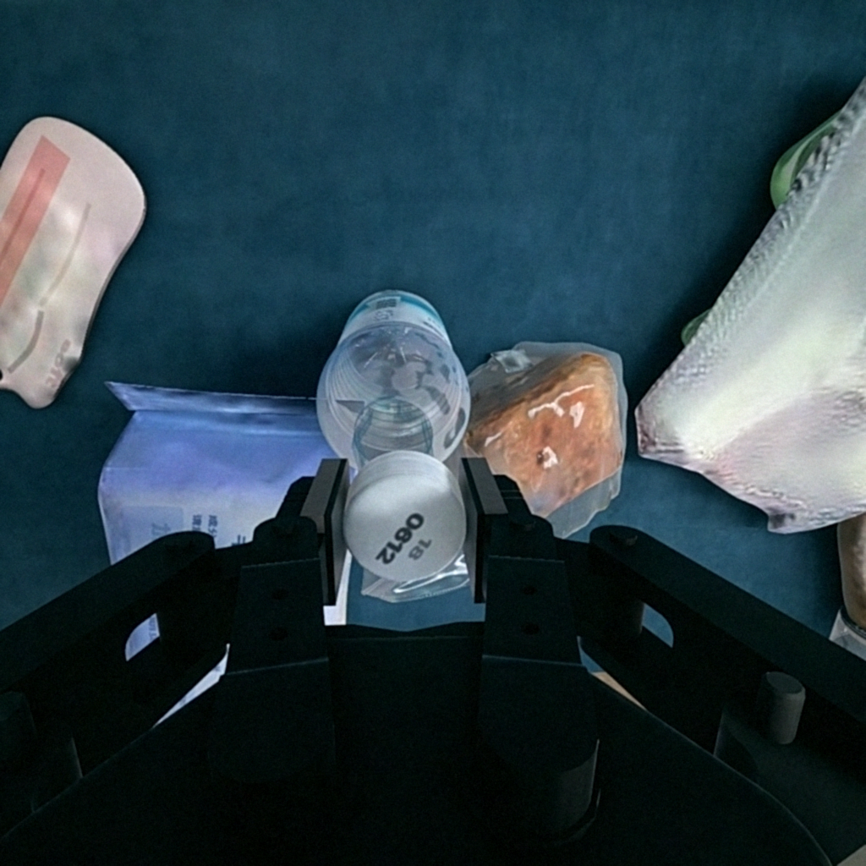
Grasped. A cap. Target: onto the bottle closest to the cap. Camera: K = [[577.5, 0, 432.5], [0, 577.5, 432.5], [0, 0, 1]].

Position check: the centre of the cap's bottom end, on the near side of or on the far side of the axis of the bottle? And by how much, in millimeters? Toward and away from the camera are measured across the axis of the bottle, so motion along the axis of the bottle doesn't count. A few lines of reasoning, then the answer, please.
Leading end at (404, 500), bottle at (392, 452)
Gap along the axis ≈ 23.4 mm
Pushed straight on, it lands at (403, 464)
Its miss has a component of 11.9 px to the far side
Scale that way ≈ 2.98 px/mm
Offset = 11.9 / 2.98 = 4.0 mm
Answer: 4.0 mm to the far side
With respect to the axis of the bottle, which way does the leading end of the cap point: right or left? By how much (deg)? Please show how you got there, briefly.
Leading end at (404, 500)
10 mm back along its center line: (404, 519)
If it were straight, that would be at (404, 519)
The difference has a component of 0.1 px left
At about 3.95 px/mm, that's 0.1 / 3.95 = 0.0 mm
Its back end leans asin(0.0 / 10) = 0° that way
Answer: 0°
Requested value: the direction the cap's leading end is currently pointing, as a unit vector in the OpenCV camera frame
[-0.05, -0.36, 0.93]
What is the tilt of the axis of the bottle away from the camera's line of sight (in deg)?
24
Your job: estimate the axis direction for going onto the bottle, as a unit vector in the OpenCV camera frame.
[-0.06, -0.37, 0.93]
